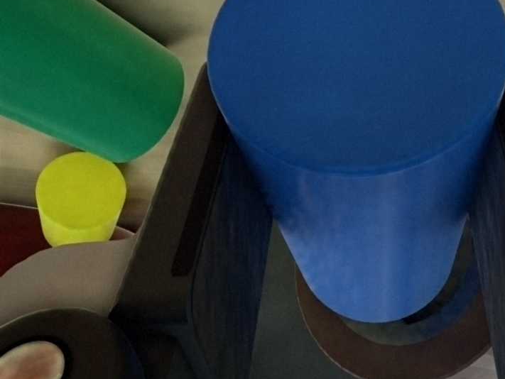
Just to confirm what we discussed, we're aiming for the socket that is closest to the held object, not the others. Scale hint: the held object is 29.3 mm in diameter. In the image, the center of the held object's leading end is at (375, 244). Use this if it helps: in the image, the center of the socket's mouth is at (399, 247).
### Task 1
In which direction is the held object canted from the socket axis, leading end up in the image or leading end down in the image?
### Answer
down

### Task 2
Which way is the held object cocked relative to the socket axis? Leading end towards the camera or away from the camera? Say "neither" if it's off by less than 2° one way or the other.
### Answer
away

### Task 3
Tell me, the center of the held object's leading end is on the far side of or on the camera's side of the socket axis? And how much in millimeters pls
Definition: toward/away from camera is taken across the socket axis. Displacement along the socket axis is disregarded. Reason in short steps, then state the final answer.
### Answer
Leading end at (375, 244), socket at (399, 247)
Gap along the axis ≈ 11.1 mm
Pushed straight in, it lands at (402, 257)
Its miss has a component of 7.3 px towards the camera
Scale that way ≈ 4.24 px/mm
Offset = 7.3 / 4.24 = 1.7 mm
=> camera's side, 1.7 mm

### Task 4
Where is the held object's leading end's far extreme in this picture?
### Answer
(314, 204)

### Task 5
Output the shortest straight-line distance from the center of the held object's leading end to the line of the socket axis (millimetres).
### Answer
2.3 mm
